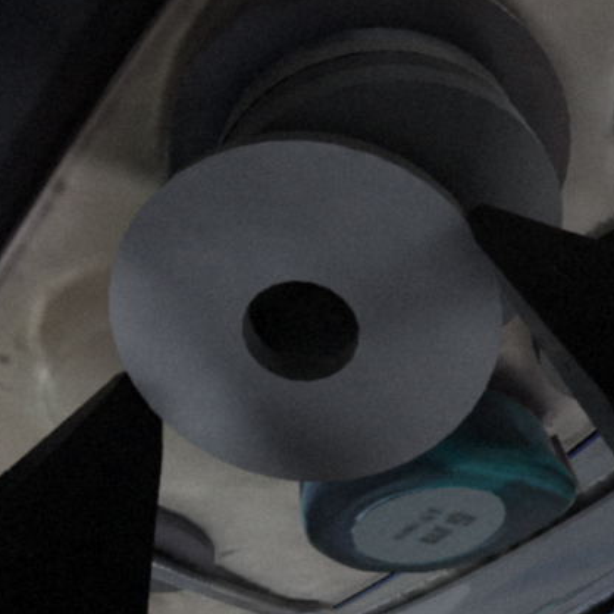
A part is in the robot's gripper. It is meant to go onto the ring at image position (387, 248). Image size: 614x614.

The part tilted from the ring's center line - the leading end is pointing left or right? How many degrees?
Right, 6 deg

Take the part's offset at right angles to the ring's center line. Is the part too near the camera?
No

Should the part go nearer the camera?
Yes

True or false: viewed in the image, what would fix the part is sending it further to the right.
True

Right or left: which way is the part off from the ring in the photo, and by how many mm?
Left, 17.9 mm

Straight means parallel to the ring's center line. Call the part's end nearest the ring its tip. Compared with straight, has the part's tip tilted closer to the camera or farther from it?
Farther from the camera.

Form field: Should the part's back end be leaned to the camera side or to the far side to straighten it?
The back end should be leaned 15° to the far side.

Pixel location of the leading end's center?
(304, 314)

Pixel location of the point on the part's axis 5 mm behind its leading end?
(301, 326)

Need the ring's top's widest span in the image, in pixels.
362 px

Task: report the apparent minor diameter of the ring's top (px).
290 px

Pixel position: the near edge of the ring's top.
(372, 80)

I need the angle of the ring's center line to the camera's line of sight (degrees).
37 deg

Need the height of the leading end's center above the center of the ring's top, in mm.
10.3 mm

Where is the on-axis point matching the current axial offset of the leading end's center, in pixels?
(394, 280)

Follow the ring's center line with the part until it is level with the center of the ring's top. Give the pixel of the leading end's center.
(303, 281)

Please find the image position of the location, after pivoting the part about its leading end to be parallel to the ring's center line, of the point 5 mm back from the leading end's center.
(305, 331)
